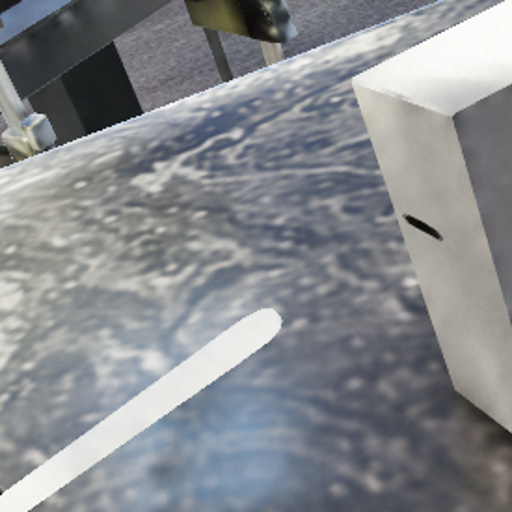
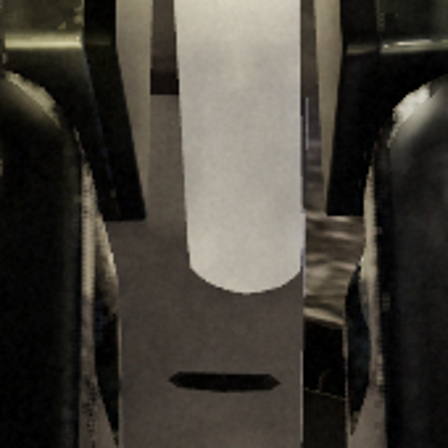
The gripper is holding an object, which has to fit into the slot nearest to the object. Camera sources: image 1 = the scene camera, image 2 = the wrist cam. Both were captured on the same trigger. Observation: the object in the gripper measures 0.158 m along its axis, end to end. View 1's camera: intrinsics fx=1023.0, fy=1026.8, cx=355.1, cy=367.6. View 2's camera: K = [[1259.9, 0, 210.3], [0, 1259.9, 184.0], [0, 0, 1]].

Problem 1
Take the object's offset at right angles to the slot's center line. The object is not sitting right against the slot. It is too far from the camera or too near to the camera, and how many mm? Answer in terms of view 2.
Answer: Too far from the camera, by 2.7 mm.
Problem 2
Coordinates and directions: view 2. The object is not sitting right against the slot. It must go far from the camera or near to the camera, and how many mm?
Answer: Near to the camera, by 2.7 mm.
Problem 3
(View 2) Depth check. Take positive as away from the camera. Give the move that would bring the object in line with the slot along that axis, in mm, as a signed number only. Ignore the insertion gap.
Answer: -2.7
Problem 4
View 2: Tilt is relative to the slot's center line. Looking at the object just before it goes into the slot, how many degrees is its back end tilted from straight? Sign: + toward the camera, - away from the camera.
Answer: -8°
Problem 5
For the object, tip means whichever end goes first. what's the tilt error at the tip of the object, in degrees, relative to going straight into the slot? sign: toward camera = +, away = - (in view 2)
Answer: +8°
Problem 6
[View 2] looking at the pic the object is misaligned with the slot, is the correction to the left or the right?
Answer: to the left
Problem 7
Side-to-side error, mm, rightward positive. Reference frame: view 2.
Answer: 4.8 mm
